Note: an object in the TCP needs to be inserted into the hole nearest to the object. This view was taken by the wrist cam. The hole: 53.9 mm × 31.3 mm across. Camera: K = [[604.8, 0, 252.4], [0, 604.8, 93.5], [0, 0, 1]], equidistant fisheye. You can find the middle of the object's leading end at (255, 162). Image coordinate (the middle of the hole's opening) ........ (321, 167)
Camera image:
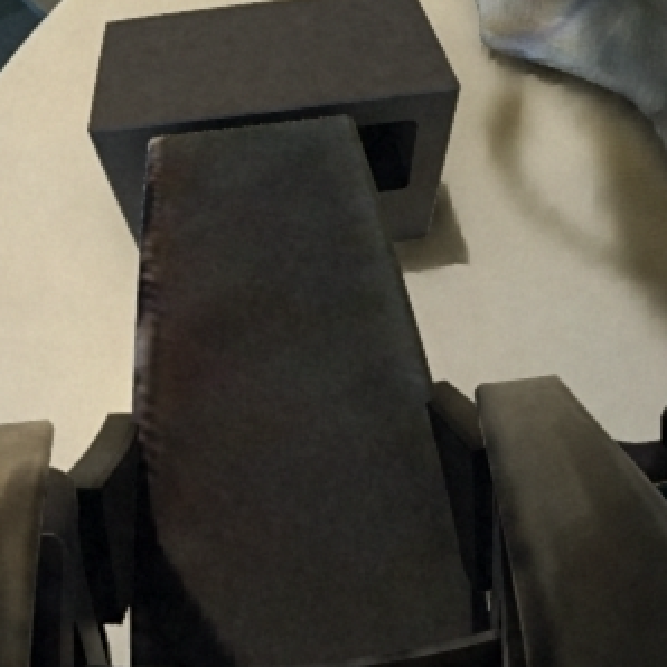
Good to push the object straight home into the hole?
Not yet. Swing the object's tail end 6° away from the viewer, pivoting on its leading end. Move the object 17.4 mm to the right and 17.1 mm away from the viewer. Then guide it straight in.
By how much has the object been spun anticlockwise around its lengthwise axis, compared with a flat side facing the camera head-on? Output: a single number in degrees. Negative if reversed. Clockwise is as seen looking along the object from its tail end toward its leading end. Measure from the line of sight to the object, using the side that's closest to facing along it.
1
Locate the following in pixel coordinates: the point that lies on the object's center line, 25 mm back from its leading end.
(263, 238)
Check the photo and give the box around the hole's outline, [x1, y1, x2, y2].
[220, 117, 419, 210]
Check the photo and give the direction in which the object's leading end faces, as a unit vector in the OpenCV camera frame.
[-0.07, -0.59, 0.80]
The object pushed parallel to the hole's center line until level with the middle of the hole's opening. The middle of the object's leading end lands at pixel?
(252, 137)
